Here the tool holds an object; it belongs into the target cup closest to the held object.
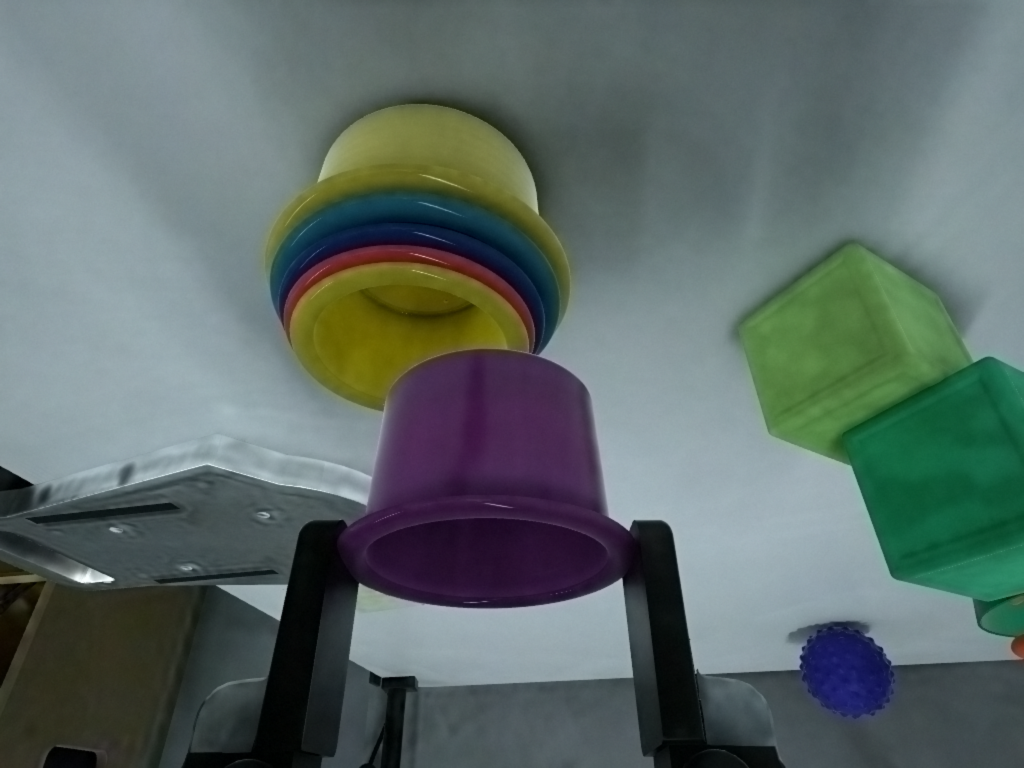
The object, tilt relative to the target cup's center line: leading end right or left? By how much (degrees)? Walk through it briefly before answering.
Leading end at (489, 404)
30 mm back along its center line: (488, 525)
If it were straight, that would be at (488, 524)
The difference has a component of 0.3 px left
At about 4.8 px/mm, that's 0.3 / 4.8 = 0.1 mm
Its rear end leans asin(0.1 / 30) = 0° that way
So: 0°
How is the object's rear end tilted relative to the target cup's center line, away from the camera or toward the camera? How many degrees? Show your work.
Leading end at (489, 404)
30 mm back along its center line: (488, 525)
If it were straight, that would be at (488, 524)
The difference has a component of 0.5 px away from the camera
At about 1.96 px/mm, that's 0.5 / 1.96 = 0.3 mm
Its rear end leans asin(0.3 / 30) = 1° that way, so its leading end points toward the camera
So: 1° away
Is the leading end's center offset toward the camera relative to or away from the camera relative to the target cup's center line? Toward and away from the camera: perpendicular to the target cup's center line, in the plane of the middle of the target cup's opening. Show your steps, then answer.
Leading end at (489, 404), target cup at (411, 355)
Gap along the axis ≈ 25.7 mm
Pushed straight in, it lands at (490, 322)
Its miss has a component of 38.8 px toward the camera
Scale that way ≈ 2.38 px/mm
Offset = 38.8 / 2.38 = 16.3 mm
So: toward
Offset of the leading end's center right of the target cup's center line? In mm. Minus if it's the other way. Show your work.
Leading end at (489, 404), target cup at (411, 355)
Gap along the axis ≈ 25.7 mm
Pushed straight in, it lands at (490, 322)
Its miss has a component of 77.0 px right
Scale that way ≈ 3.74 px/mm
Offset = 77.0 / 3.74 = 20.6 mm
So: 20.6
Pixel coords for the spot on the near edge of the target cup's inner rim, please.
(410, 286)
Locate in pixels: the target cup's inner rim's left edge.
(310, 349)
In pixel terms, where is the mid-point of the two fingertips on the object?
(487, 515)
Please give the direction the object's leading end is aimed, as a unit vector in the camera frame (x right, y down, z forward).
[-0.01, -0.82, 0.58]
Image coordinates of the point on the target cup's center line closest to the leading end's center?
(402, 435)
